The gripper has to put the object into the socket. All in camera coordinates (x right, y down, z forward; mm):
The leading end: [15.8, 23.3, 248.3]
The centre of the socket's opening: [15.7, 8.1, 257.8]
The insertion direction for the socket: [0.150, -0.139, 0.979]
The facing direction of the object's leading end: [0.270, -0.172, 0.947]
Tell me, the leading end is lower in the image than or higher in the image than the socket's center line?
Lower
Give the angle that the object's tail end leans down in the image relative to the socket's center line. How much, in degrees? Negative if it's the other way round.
2
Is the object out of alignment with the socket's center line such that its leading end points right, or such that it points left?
Right
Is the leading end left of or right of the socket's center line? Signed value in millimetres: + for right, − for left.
2
